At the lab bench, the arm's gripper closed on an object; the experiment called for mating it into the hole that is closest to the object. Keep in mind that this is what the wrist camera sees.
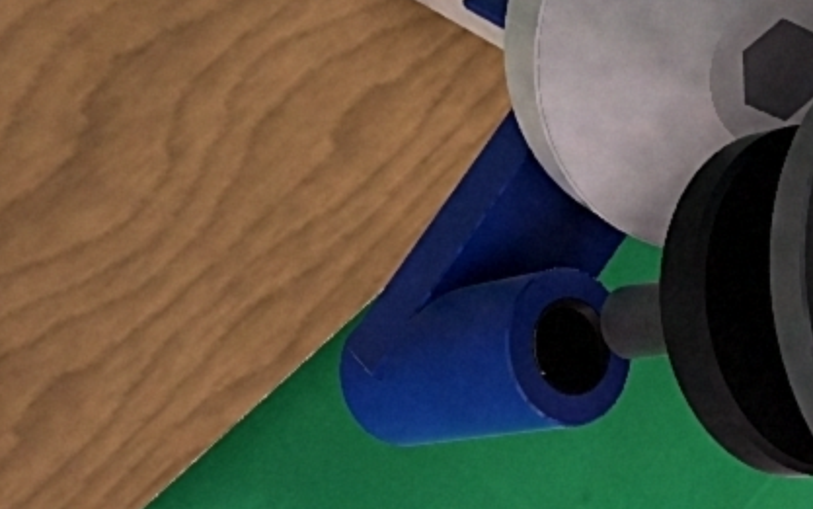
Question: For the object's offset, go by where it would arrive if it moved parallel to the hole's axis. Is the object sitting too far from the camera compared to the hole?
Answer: Yes

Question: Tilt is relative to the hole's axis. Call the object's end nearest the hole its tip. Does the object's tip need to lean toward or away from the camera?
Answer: It needs to lean toward the camera.

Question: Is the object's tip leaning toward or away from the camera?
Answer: It's leaning away from the camera.

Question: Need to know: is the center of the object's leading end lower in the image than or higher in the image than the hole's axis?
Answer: Higher
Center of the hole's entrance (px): (571, 345)
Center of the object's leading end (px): (625, 322)
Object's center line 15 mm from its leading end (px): (719, 311)
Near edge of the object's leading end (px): (595, 326)
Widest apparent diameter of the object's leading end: 74 px
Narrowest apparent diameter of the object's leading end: 58 px
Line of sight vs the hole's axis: 39.5°
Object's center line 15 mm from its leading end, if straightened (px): (723, 309)
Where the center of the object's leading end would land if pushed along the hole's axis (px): (606, 325)
